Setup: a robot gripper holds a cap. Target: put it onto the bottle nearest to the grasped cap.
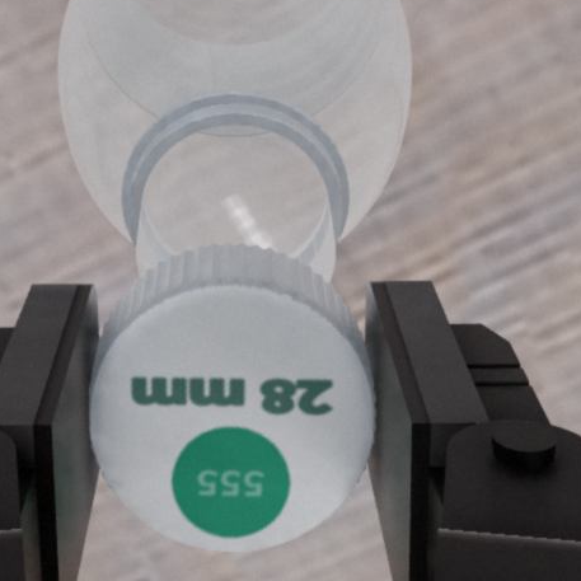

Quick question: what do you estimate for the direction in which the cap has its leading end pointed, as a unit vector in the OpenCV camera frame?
[0.03, -0.16, 0.99]

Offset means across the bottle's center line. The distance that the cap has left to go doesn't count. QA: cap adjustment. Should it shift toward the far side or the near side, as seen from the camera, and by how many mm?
Near side, 1.6 mm

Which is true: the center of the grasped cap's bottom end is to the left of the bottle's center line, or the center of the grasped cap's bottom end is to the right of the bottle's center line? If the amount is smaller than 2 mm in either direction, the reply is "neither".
neither

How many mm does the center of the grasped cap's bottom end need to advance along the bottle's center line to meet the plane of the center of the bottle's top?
26.6 mm

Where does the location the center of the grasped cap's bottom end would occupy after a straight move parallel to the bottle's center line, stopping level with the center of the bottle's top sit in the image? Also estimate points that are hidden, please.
[230, 265]

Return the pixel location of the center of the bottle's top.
[235, 254]

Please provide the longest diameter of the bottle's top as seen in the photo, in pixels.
200

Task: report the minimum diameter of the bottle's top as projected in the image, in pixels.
179

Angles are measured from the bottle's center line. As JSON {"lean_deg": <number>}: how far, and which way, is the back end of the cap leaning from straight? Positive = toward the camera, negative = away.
{"lean_deg": 11}

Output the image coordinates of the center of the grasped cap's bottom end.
[231, 374]

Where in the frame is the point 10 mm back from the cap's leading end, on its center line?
[231, 407]

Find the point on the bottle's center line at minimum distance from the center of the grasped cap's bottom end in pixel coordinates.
[237, 361]
